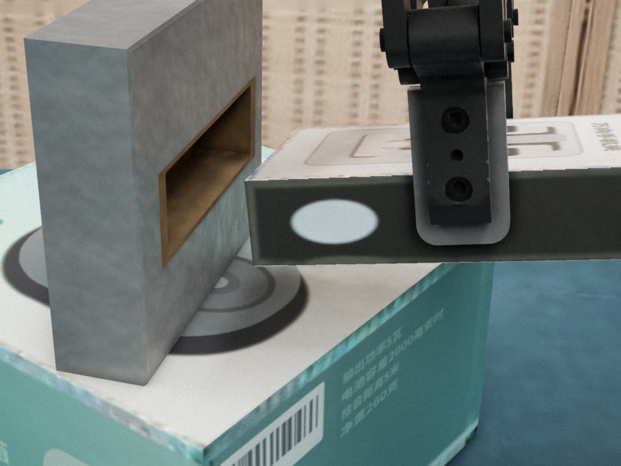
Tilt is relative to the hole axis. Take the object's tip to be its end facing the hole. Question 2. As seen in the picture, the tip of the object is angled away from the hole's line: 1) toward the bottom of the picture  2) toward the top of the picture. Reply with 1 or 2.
1
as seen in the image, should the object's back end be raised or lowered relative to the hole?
it should be lowered.
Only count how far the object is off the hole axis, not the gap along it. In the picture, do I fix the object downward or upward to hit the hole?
Fix it upward in the picture.
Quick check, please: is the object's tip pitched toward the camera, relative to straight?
Yes
